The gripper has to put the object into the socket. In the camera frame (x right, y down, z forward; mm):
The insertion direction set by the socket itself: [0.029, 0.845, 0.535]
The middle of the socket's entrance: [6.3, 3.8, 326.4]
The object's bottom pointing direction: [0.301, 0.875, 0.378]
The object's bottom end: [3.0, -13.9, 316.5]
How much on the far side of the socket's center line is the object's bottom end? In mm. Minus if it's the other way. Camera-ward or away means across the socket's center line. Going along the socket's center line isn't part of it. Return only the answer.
1.2
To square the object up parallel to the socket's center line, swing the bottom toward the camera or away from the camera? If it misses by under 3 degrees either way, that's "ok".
away
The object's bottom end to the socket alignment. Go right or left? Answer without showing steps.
right
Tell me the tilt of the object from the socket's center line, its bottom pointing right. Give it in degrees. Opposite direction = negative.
15.9
